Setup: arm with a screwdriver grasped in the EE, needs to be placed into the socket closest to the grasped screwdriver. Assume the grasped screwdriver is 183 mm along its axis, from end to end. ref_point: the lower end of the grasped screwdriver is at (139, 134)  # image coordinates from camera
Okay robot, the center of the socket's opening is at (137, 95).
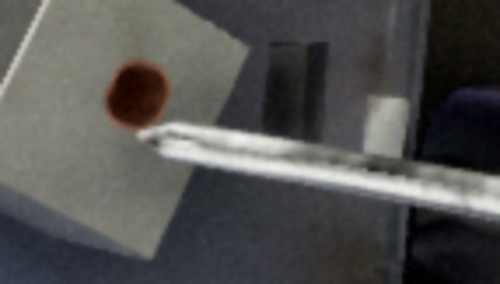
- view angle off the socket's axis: 29 degrees
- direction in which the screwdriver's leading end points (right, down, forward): [-0.84, -0.13, 0.53]
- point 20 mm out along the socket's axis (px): (232, 107)
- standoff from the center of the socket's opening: 2.9 mm
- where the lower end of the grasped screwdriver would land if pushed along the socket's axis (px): (126, 132)

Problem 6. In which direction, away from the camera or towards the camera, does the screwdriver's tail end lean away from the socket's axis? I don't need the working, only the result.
away

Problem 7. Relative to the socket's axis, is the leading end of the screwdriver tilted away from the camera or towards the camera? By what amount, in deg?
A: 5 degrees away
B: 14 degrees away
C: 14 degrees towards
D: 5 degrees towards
C

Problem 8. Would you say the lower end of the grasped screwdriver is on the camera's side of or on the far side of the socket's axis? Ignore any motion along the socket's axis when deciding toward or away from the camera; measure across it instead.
camera's side

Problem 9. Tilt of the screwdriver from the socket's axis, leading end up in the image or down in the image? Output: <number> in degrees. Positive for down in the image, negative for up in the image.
-1

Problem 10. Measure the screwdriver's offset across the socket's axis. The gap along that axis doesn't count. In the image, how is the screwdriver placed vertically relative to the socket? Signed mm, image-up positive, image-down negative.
-4.4 mm

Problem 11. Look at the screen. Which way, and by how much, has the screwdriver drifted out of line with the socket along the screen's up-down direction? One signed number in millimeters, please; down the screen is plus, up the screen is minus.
+4.4 mm
